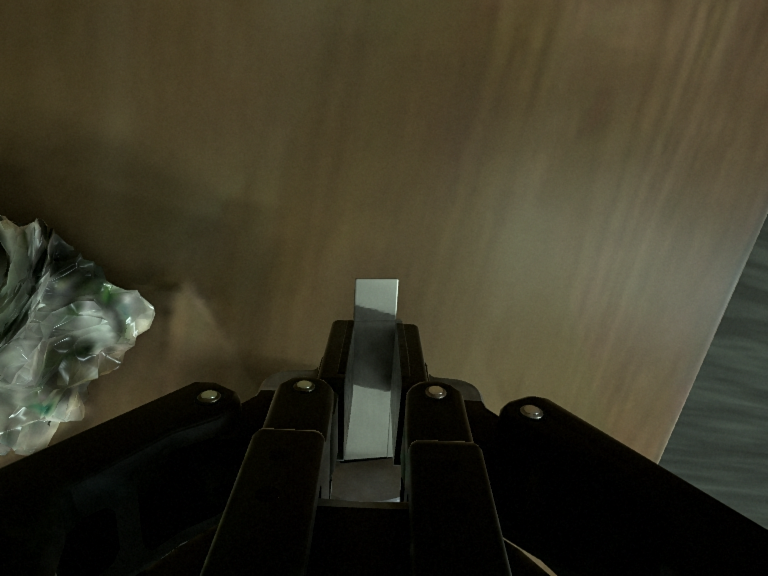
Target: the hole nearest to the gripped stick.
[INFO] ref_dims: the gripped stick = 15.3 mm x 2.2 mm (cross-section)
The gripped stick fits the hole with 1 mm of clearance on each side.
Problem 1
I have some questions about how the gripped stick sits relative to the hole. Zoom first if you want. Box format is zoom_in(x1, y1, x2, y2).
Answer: zoom_in(250, 300, 470, 520)
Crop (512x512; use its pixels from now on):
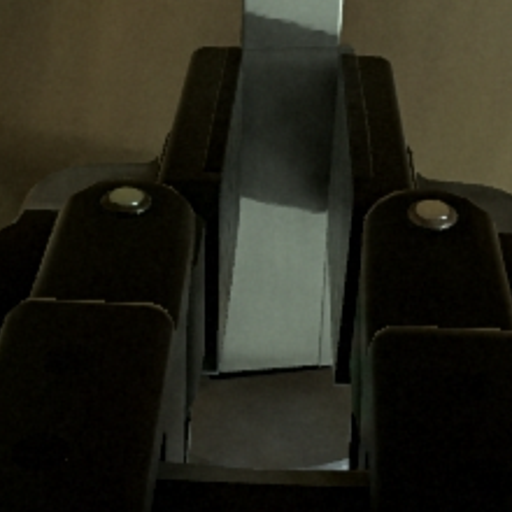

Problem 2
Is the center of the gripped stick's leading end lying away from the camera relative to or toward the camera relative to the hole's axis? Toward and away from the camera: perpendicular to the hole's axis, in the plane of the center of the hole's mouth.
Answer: toward

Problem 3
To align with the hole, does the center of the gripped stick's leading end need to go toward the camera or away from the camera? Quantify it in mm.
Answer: away, 4.5 mm

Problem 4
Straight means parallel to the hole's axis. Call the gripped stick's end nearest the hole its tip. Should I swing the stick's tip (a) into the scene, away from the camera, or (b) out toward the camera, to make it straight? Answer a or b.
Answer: a

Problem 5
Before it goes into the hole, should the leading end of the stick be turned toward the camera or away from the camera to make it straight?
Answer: away

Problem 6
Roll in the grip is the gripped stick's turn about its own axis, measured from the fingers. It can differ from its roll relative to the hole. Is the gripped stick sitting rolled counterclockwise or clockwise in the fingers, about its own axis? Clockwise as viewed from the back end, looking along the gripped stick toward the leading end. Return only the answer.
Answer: counterclockwise

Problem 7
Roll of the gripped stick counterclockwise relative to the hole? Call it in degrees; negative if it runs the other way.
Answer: -1.9

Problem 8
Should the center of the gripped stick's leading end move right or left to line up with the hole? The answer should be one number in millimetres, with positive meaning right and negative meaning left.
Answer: -0.3

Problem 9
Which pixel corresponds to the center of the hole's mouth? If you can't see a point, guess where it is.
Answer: [271, 364]

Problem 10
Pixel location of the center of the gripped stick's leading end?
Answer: [273, 364]

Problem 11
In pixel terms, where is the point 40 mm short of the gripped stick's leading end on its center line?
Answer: [289, 74]

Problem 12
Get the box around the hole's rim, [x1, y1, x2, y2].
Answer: [204, 348, 337, 381]

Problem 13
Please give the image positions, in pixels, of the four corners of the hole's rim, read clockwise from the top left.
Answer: [204, 362], [329, 348], [337, 366], [209, 381]

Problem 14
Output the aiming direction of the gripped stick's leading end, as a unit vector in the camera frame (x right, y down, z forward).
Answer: [-0.06, 0.96, 0.27]

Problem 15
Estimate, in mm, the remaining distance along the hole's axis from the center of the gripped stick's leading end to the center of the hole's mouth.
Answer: 3.2 mm

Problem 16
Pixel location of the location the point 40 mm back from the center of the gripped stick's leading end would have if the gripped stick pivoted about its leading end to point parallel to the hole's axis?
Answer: [287, 80]

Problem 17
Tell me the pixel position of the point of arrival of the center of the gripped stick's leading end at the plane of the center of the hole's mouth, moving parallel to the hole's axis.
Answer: [272, 385]
